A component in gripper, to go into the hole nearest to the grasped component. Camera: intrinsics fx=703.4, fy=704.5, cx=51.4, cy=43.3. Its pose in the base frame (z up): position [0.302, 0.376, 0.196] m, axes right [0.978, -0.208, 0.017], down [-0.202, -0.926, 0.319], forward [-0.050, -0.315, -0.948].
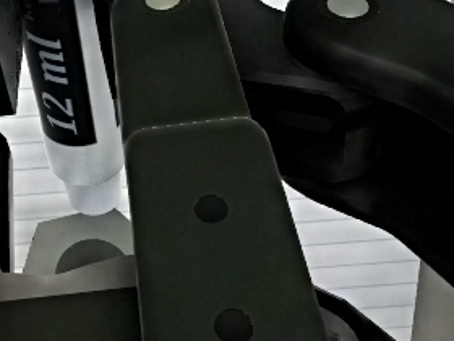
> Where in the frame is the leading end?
(94, 193)

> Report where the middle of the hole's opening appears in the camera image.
(93, 275)

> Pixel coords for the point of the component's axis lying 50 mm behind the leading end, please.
(62, 10)

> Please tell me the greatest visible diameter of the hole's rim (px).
78 px

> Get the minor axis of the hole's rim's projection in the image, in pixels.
74 px

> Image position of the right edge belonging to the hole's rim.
(132, 277)

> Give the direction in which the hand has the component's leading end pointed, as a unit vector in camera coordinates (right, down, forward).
[0.15, 0.78, 0.61]

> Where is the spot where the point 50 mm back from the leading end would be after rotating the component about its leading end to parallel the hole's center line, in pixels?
(98, 46)

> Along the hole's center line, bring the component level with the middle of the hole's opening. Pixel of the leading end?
(93, 235)

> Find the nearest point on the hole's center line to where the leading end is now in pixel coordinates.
(94, 235)

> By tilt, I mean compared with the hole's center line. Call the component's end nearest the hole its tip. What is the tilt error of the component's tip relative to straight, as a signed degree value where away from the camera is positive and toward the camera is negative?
-11°

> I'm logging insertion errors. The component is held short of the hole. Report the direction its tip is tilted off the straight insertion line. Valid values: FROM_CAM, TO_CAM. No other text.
TO_CAM

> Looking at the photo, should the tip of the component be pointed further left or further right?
It should be pointed further left.

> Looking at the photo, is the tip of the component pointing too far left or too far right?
It's pointing too far right.

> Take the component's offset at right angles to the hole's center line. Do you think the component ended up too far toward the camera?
No

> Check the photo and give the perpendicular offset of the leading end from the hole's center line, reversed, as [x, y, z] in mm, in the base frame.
[-1.6, -4.9, 8.6]

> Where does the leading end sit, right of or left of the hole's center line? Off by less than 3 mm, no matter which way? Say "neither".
neither

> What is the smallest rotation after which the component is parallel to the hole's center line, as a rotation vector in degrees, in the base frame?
[12, 1, -6]

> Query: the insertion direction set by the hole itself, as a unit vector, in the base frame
[-0.14, -0.85, -0.51]
